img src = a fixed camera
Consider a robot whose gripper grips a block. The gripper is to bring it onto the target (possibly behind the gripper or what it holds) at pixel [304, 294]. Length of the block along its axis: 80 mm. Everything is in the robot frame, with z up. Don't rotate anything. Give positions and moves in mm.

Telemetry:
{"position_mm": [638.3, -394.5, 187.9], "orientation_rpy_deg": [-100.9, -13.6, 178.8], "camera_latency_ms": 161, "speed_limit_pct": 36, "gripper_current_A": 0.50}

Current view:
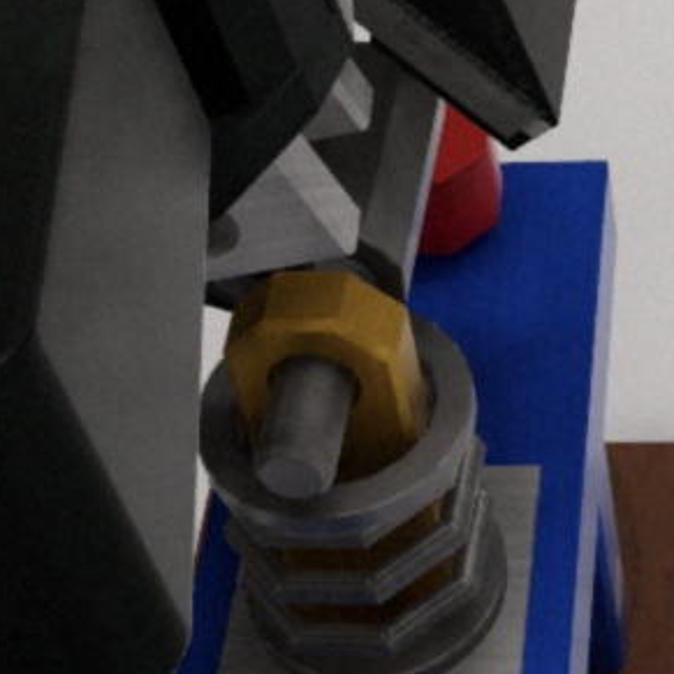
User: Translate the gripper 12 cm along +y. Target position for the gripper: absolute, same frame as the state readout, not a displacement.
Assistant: [638.3, -274.5, 187.9]
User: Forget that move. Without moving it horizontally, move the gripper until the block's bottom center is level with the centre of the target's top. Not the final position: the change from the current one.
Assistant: [0.0, 0.0, -15.7]
